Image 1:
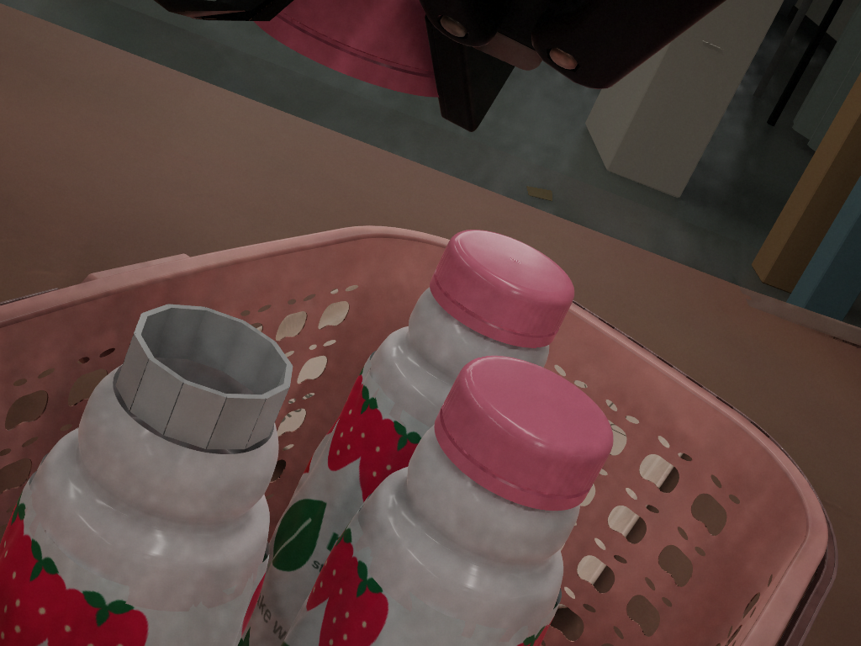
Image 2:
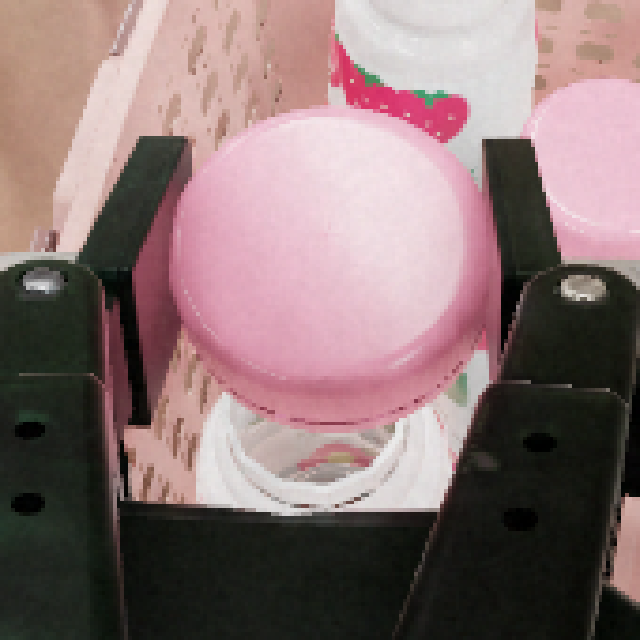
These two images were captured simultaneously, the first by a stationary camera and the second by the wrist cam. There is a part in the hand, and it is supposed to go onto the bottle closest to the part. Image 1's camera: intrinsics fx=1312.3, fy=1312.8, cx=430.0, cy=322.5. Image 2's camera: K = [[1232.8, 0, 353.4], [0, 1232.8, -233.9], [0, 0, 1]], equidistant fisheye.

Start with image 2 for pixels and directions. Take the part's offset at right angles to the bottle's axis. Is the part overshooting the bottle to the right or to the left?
right
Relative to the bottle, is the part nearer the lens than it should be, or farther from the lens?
Nearer
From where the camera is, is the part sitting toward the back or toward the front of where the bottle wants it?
front
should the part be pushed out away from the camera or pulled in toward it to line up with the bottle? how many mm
pushed out away from the camera, 7 mm
